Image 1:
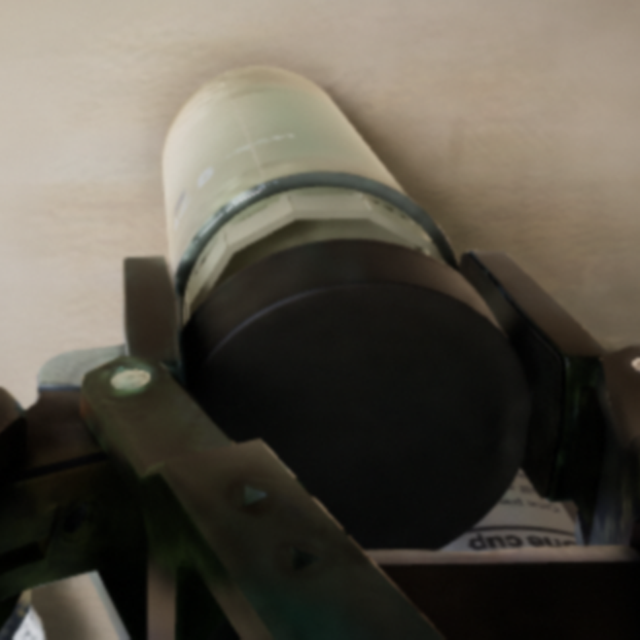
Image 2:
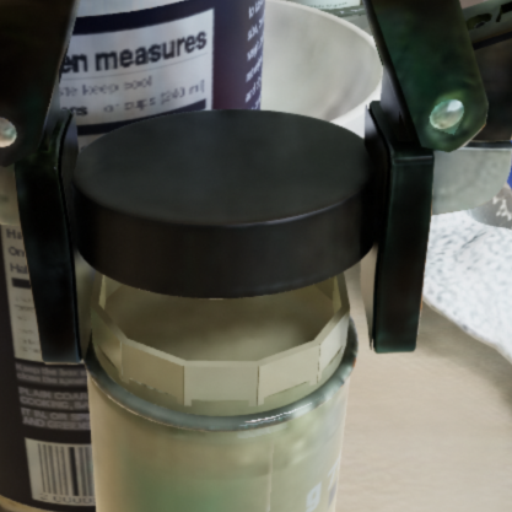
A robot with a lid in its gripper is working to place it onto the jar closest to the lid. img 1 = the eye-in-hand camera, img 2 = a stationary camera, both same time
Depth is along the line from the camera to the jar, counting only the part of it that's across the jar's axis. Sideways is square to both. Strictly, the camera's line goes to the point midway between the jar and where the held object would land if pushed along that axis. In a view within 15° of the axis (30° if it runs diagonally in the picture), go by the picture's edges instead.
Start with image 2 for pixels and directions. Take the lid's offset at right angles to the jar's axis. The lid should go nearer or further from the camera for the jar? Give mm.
Nearer, 2.7 mm.
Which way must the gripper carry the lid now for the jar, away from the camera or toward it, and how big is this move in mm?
Toward the camera, 2.7 mm.
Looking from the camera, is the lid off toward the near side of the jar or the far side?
Far side
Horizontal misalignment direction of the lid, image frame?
right
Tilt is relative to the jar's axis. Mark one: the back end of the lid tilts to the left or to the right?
left
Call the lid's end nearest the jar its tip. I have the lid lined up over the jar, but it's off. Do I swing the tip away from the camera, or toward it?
Away from the camera.
